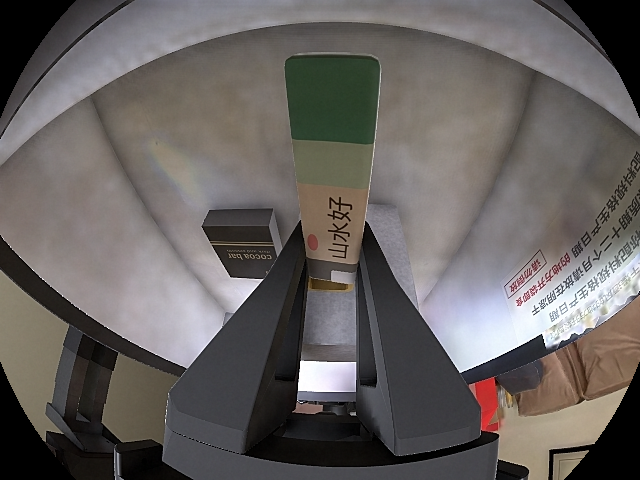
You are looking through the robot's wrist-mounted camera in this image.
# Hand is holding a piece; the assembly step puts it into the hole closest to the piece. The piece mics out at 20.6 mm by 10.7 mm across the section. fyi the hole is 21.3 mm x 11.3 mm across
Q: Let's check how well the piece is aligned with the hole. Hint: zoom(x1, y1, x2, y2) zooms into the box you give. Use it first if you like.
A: zoom(180, 90, 440, 350)
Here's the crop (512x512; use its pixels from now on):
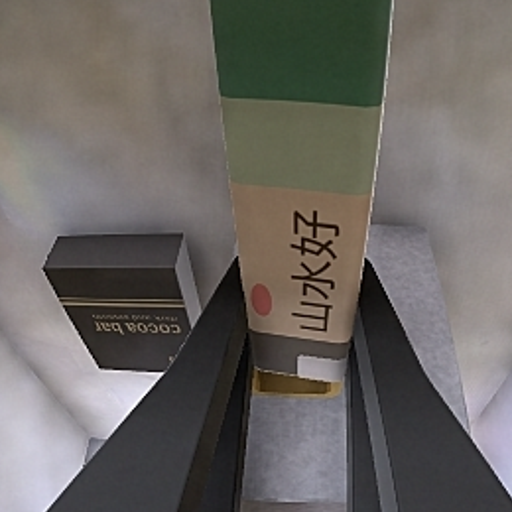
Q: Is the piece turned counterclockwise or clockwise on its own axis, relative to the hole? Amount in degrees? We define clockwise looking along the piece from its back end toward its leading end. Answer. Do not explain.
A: Clockwise, 9°
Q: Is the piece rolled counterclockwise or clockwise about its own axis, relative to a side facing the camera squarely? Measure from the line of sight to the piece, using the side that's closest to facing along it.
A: Clockwise
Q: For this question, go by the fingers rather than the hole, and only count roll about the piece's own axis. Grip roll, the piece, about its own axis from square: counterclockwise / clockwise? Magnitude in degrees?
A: Clockwise, 8°
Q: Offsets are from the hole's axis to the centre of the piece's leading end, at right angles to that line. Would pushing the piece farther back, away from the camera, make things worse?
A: No
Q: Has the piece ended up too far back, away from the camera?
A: No
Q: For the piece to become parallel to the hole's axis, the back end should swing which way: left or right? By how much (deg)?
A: 0°
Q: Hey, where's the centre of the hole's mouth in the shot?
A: (293, 374)
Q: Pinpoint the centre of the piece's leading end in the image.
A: (301, 362)
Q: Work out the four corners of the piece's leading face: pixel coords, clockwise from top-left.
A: (262, 338), (347, 350), (342, 386), (253, 373)
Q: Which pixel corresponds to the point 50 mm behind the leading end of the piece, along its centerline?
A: (303, 170)
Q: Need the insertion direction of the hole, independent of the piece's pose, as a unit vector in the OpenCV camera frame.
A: [0.03, 0.64, 0.76]
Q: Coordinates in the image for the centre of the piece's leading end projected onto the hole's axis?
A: (293, 337)
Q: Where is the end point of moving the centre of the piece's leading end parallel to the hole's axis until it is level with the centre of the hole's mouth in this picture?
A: (300, 397)
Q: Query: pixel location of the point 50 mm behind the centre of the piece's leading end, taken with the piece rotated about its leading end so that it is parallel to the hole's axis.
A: (305, 171)
